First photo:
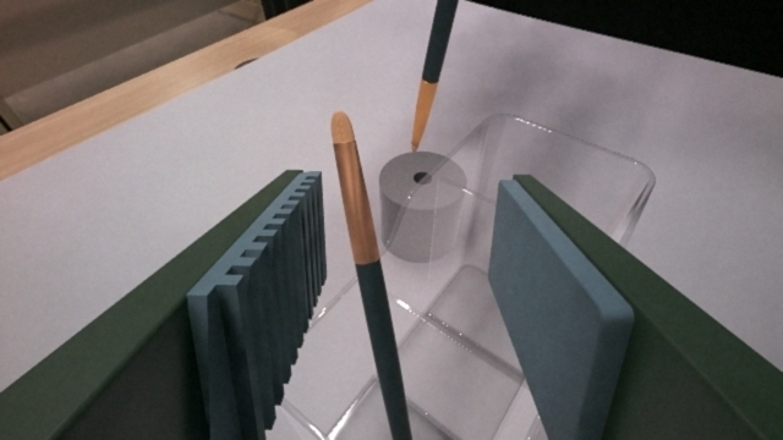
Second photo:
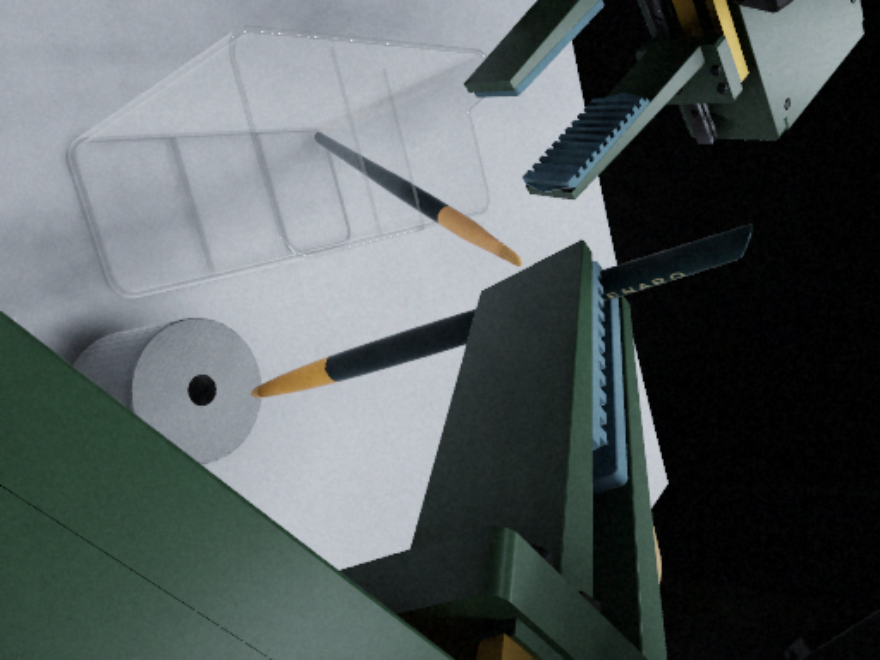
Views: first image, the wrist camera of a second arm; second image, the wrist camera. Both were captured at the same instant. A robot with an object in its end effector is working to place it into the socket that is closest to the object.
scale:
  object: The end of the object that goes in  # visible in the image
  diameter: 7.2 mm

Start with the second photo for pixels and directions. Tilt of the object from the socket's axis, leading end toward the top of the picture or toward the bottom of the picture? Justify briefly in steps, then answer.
Leading end at [250, 394]
50 mm back along its center line: [355, 362]
If it were straight, that would be at [365, 387]
The difference has a component of 25.2 px toward the top of the picture
At about 3.82 px/mm, that's 25.2 / 3.82 = 6.6 mm
Its tail end leans asin(6.6 / 50) = 8° that way, so its leading end points toward the bottom of the picture
So: Down
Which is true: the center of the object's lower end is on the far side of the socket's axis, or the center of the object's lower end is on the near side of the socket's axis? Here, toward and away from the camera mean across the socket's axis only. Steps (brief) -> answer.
The second photo: leading end at [250, 394], socket at [202, 390]
The first photo: leading end at [413, 153], socket at [422, 178]
Let g be the gap along the axis, d the offset away from the second photo's camera, and s the offset downward in the second photo
s ≈ 2.5 mm
In the second photo it looks 13.9 mm out along the axis: 0.53 g + 0.85 d - 0.01 s = 13.9
In the first photo it looks 12.0 mm out along the axis: 0.75 g - 0.45 d + 0.49 s = 12.0
Solving: g = 17.6 mm, d = 5.4 mm
So: Far side
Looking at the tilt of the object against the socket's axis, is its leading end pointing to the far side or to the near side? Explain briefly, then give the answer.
Leading end at [250, 394]
50 mm back along its center line: [355, 362]
If it were straight, that would be at [365, 387]
The difference has a component of 7.2 px to the near side
At about 2.73 px/mm, that's 7.2 / 2.73 = 2.6 mm
Its tail end leans asin(2.6 / 50) = 3° that way, so its leading end points to the far side
So: Far side
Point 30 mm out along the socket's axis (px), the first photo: [426, 131]
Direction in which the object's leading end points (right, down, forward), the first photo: [-0.13, 0.61, 0.78]
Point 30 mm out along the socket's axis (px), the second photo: [260, 385]
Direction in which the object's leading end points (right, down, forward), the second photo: [-0.73, 0.23, 0.64]
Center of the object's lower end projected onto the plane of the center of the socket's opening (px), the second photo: [217, 397]
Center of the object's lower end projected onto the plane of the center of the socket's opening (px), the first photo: [411, 179]
